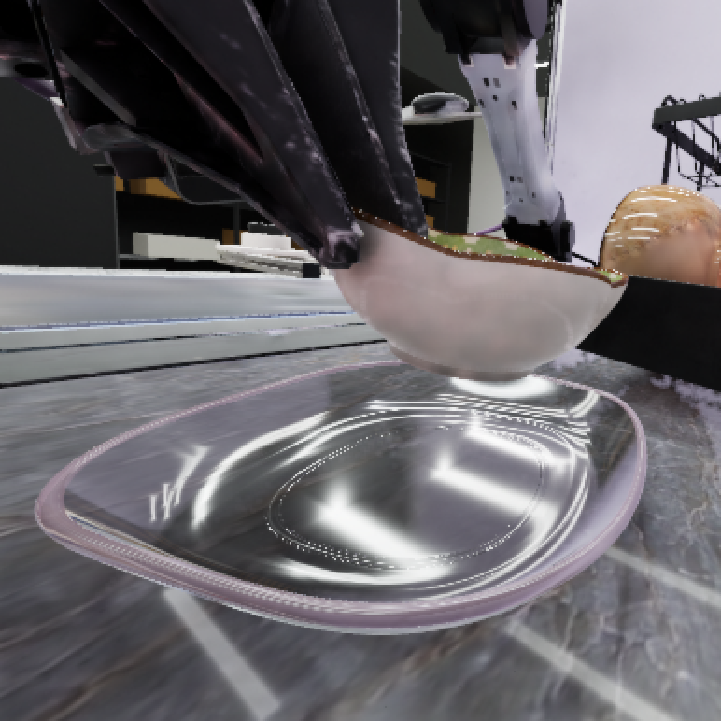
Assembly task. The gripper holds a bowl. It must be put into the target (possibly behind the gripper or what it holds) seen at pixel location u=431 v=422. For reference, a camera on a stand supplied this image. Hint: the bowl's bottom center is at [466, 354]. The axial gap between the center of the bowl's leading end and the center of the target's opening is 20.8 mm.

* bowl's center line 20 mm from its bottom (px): [478, 300]
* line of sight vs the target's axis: 67°
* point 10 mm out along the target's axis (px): [432, 393]
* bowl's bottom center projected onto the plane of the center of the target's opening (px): [462, 410]
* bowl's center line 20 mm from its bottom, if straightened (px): [469, 299]
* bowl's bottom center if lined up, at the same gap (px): [434, 361]

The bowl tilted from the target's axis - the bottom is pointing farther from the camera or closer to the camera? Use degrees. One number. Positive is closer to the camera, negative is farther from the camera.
-5

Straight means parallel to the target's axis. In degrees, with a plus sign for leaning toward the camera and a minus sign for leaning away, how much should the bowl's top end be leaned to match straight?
-5°

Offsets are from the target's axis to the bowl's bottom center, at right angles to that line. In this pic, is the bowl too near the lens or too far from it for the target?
Too far

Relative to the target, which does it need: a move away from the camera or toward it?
toward

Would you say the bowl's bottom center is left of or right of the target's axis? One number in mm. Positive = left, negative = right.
-10.0

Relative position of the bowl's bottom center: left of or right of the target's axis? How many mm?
10.0 mm right

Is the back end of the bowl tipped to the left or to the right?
right

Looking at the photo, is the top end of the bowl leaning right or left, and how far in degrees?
Right, 8°
